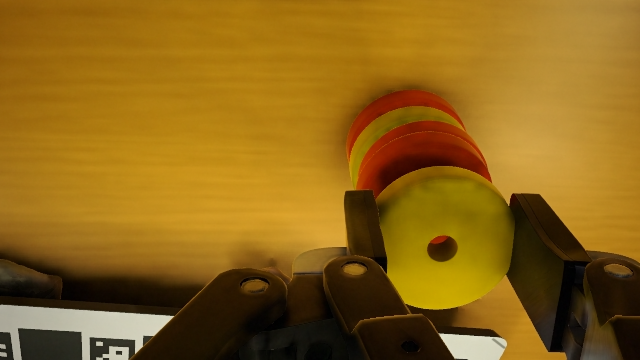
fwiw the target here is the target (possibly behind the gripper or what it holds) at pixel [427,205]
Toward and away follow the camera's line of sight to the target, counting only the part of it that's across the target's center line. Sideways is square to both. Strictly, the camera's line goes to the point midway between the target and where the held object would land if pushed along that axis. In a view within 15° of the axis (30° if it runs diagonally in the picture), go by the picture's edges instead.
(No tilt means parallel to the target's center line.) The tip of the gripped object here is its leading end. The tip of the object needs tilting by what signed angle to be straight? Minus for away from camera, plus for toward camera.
+10°
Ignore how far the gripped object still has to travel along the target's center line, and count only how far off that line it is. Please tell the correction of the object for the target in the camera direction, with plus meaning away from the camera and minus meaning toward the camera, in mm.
+1.5 mm
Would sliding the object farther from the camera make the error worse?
No
